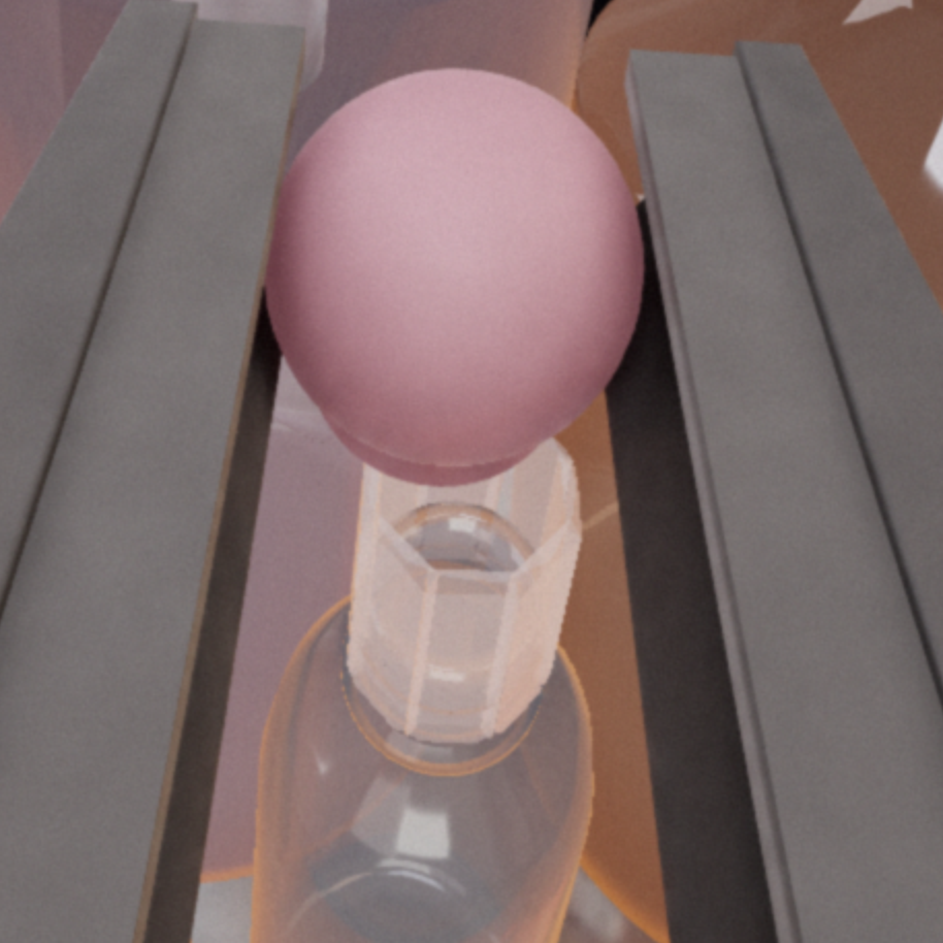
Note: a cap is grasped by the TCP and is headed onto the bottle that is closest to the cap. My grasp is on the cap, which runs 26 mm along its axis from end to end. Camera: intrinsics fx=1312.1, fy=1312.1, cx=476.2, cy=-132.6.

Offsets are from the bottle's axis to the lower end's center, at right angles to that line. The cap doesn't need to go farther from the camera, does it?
Yes, it does.
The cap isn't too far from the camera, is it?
No, it isn't.
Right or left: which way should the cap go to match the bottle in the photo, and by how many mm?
Right, 4.0 mm
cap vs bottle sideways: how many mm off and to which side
4.0 mm, left
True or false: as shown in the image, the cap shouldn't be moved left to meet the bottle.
True
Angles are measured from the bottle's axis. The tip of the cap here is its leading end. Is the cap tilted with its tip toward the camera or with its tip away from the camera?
It's tilted 13° with its tip away from the camera.
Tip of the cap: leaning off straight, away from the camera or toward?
Away
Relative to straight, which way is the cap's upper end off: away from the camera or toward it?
Its upper end is off toward the camera.
